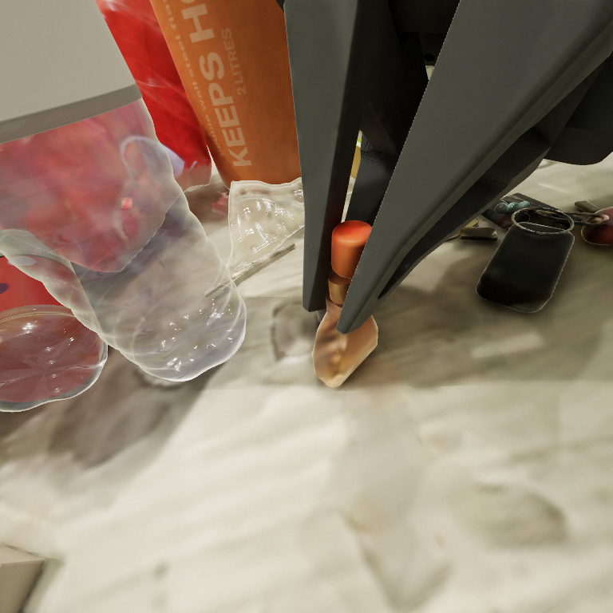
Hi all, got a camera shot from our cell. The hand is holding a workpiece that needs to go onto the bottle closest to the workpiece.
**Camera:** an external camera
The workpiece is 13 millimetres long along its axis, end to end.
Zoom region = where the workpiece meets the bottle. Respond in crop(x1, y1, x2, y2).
crop(300, 200, 400, 300)
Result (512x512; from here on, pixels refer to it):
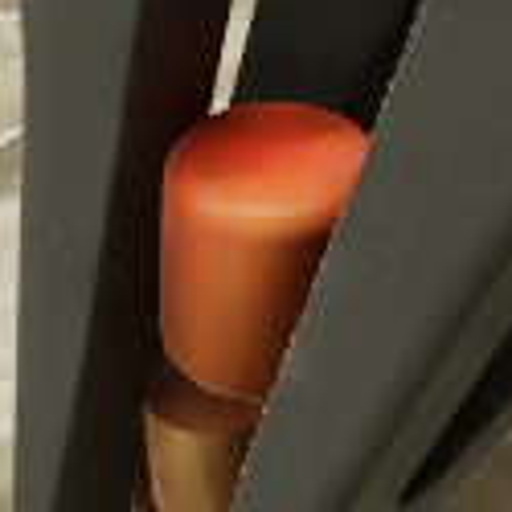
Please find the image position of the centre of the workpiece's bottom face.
[260, 336]
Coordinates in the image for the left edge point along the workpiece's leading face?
[158, 338]
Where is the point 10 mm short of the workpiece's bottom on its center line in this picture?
[270, 206]
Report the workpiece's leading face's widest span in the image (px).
204 px
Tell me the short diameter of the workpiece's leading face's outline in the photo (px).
139 px
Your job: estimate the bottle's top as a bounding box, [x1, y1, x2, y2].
[141, 337, 286, 433]
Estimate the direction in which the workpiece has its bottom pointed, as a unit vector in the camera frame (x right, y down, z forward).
[0.08, 0.61, 0.79]
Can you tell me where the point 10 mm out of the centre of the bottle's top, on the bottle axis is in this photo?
[205, 255]
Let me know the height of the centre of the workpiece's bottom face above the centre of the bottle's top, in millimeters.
3 mm
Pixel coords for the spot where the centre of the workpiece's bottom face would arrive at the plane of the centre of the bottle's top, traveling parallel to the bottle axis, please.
[260, 372]
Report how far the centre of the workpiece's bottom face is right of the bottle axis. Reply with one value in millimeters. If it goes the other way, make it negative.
3
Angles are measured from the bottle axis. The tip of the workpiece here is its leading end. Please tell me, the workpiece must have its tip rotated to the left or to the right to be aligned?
To the right.
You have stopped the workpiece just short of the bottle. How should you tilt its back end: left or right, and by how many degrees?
Left, 4°
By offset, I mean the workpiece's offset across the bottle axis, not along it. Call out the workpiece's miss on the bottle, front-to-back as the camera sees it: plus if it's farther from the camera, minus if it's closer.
+1 mm
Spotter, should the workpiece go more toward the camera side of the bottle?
Yes
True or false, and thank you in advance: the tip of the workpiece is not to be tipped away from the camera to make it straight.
True
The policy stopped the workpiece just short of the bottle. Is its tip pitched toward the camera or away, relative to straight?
Its tip is pitched away from the camera.
